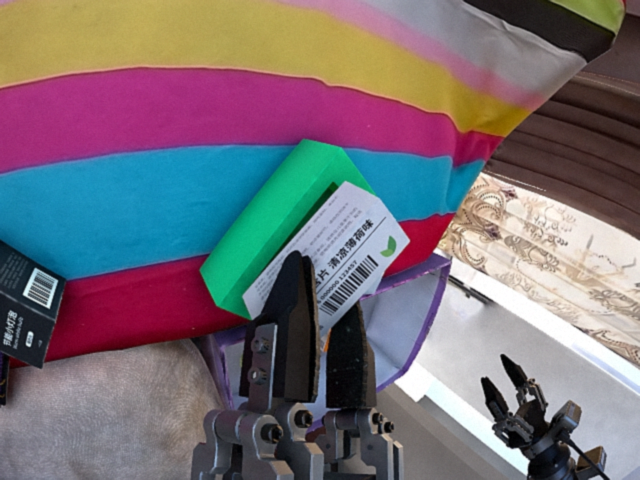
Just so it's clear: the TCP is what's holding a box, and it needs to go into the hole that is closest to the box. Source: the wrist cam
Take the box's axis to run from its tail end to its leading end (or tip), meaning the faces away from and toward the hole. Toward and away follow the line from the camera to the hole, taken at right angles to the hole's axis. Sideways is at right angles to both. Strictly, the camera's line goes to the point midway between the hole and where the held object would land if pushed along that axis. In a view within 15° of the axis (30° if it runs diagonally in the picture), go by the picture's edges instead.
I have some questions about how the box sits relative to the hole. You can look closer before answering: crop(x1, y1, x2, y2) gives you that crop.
crop(180, 90, 440, 350)
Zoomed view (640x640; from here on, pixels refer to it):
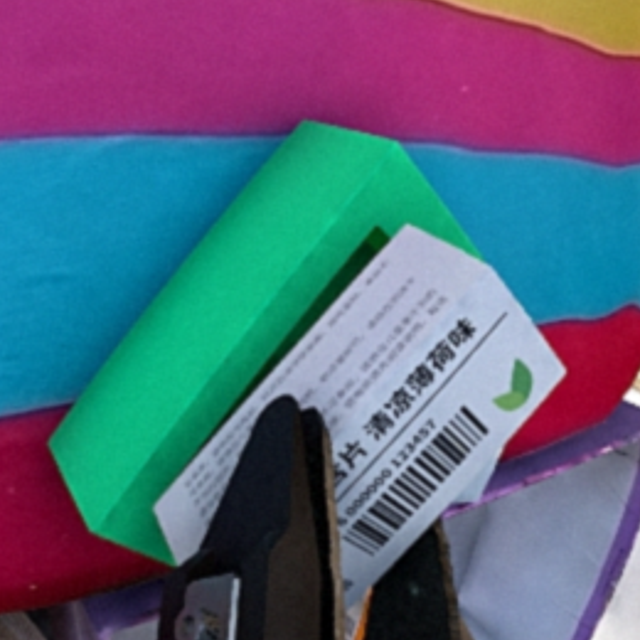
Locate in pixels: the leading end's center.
(328, 408)
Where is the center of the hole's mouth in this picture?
(315, 396)
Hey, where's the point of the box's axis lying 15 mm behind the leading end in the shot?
(363, 447)
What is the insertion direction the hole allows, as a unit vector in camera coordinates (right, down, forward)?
[-0.56, -0.40, 0.72]
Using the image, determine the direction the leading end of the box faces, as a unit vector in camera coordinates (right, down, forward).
[-0.45, -0.43, 0.78]
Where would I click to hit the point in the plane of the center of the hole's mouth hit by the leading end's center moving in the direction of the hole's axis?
(291, 379)
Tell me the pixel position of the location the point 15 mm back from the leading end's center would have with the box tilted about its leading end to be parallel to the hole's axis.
(372, 444)
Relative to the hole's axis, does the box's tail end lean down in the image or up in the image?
down
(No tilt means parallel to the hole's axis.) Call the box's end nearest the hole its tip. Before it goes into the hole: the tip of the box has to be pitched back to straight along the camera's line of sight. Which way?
Toward the lens
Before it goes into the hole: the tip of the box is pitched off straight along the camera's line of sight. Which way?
Away from the lens
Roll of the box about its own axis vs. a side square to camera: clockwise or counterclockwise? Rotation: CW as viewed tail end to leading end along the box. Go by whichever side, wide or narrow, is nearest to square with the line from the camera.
counterclockwise
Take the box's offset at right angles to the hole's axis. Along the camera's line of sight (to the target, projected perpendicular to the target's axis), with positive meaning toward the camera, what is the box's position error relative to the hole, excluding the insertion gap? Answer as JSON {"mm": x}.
{"mm": 8.8}
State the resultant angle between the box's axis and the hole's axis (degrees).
7
